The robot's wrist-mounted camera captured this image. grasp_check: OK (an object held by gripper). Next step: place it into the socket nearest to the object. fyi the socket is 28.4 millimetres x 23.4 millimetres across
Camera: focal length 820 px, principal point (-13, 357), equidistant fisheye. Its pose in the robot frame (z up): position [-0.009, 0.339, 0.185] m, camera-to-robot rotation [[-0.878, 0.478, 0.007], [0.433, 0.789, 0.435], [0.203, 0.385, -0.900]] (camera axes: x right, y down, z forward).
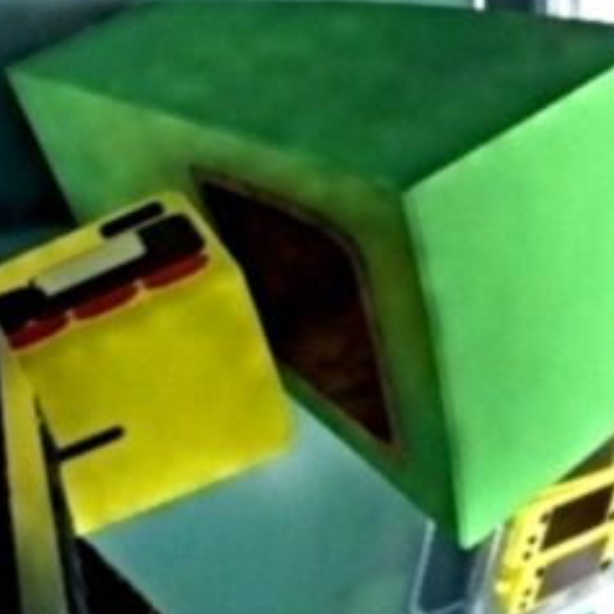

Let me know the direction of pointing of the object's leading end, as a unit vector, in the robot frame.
[-0.98, -0.01, 0.21]
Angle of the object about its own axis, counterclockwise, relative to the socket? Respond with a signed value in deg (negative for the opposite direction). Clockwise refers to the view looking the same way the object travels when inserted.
2.0
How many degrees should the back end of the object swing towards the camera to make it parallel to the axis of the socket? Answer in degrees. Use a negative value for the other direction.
10.8
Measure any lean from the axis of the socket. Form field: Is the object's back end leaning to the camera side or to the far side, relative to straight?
The back end leans 10.8° to the far side.
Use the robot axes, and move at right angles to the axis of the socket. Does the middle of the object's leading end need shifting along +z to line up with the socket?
yes
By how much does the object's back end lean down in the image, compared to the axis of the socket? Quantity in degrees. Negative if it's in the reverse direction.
-6.0
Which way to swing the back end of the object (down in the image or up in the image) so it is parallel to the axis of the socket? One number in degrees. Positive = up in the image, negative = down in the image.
-6.0
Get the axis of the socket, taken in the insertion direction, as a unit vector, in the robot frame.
[-1.00, 0.00, 0.00]
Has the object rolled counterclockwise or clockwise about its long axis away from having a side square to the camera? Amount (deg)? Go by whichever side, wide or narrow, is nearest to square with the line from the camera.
clockwise, 27.9°
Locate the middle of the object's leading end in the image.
(238, 303)
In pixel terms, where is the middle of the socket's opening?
(293, 302)
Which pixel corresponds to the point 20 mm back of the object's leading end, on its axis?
(57, 382)
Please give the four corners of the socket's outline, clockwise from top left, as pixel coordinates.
(196, 172), (346, 241), (395, 454), (257, 343)
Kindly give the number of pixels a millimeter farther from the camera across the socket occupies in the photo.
3.3
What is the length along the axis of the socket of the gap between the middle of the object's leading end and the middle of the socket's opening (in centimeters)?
0.5 cm
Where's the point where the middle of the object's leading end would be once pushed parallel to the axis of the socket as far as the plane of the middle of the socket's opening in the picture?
(281, 279)
